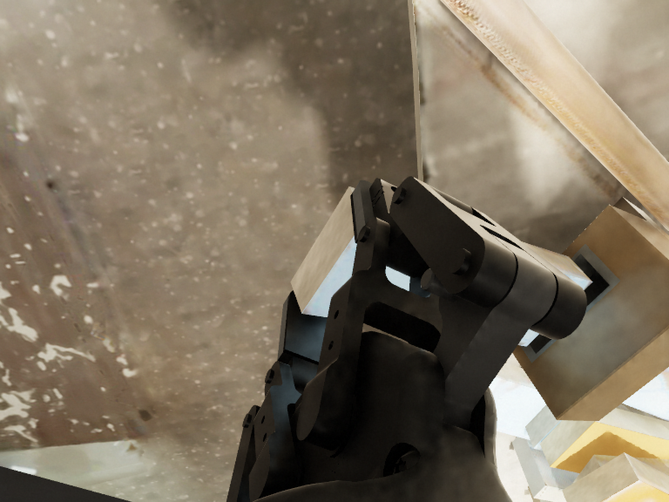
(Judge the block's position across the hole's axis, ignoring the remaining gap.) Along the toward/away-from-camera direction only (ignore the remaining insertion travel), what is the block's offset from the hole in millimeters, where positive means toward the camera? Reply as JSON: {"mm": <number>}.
{"mm": -4.2}

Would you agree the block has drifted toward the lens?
No

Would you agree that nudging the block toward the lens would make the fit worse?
No
